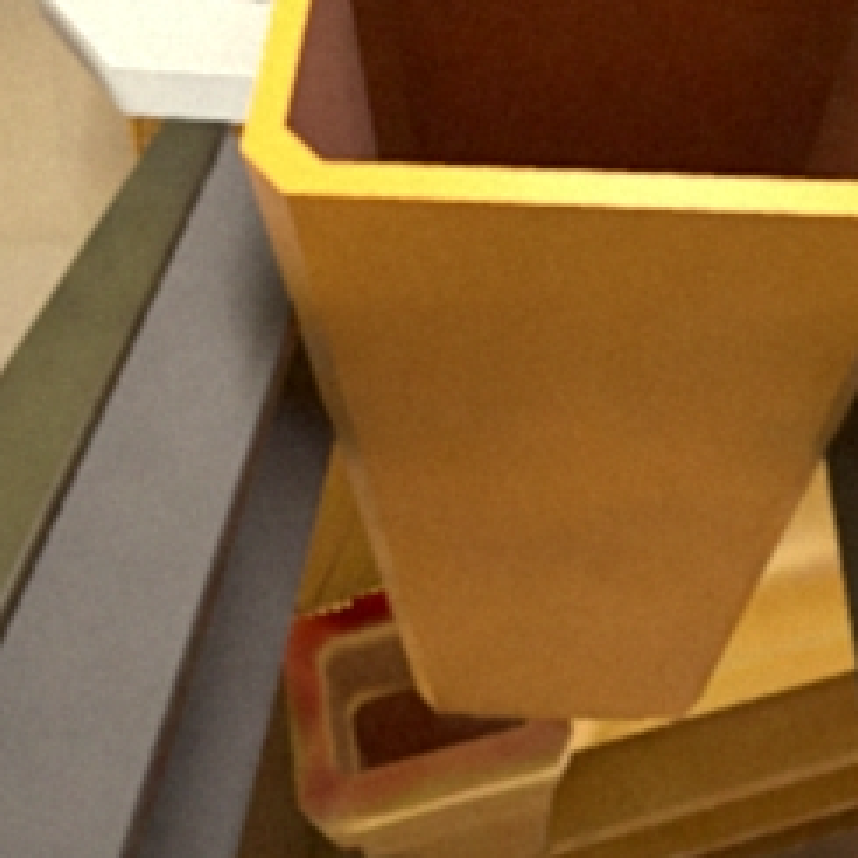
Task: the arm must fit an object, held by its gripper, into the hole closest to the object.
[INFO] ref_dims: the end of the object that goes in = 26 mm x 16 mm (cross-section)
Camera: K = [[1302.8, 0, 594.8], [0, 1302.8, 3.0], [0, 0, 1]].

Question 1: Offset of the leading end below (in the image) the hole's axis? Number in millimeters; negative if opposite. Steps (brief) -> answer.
Leading end at x=559, y=652, hole at x=425, y=681
Gap along the axis ≈ 1.8 mm
Pushed straight in, it lands at x=559, y=655
Its miss has a component of 27.6 px toward the top of the picture
Scale that way ≈ 8.14 px/mm
Offset = 27.6 / 8.14 = 3.4 mm
Answer: -3.4
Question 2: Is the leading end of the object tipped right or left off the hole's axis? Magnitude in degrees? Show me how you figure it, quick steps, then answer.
Leading end at x=559, y=652
50 mm back along its center line: x=568, y=543
If it were straight, that would be at x=572, y=544
The difference has a component of 4.5 px left
At about 9.5 px/mm, that's 4.5 / 9.5 = 0.5 mm
Its back end leans asin(0.5 / 50) = 1° that way, so its leading end points right
Answer: 1 degree right
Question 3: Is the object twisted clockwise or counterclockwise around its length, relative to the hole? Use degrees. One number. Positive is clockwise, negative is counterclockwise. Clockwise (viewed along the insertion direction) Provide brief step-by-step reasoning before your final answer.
Across its leading end, its midline runs from x=463, y=649 to x=655, y=655
Matched to the hole, that would run from x=465, y=678 to x=652, y=627
So it's rolled about 16° clockwise
Answer: 16
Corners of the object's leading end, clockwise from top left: x=468, y=586, x=655, y=592, x=656, y=722, x=458, y=715
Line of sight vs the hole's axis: 11 degrees
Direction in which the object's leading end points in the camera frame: [-0.04, 0.62, 0.78]
